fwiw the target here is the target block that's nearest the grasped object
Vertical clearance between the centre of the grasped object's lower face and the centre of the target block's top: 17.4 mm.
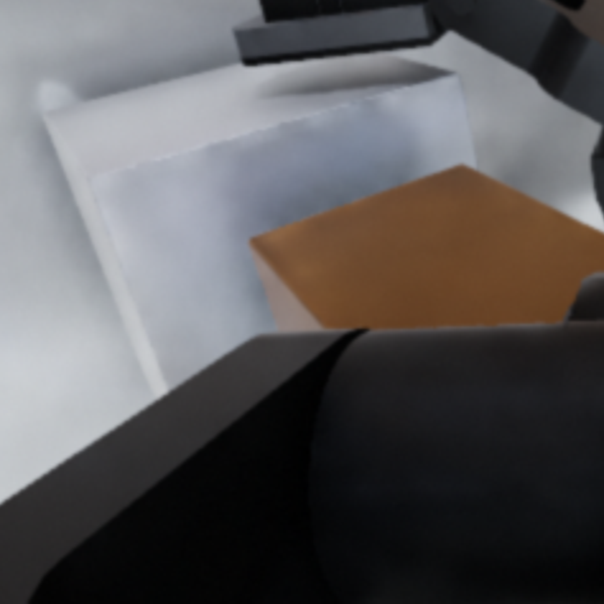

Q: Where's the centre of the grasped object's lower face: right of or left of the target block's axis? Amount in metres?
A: right, 0.0039 m
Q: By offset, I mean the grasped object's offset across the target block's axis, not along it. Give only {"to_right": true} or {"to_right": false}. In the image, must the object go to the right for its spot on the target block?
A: {"to_right": false}
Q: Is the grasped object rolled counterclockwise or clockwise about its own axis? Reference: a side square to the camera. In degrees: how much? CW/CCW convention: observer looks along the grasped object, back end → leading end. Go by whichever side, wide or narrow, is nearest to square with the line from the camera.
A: clockwise, 26°
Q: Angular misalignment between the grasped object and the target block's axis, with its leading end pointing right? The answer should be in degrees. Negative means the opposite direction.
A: 2
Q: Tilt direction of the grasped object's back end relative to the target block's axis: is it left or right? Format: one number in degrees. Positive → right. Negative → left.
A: -2
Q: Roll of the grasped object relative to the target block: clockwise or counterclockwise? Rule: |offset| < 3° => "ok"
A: ok
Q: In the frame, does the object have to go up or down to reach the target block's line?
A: It has to go up in the frame.
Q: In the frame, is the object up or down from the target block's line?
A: It's down from the line in the frame.
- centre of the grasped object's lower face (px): (400, 340)
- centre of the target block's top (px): (339, 287)
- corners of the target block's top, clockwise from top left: (84, 177), (462, 70), (519, 364), (212, 510)
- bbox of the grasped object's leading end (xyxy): [245, 161, 521, 511]
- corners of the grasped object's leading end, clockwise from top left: (245, 237), (463, 161), (521, 420), (339, 511)
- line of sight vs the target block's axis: 28°
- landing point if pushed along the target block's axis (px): (361, 307)
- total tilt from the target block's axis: 2°
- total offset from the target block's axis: 0.0064 m
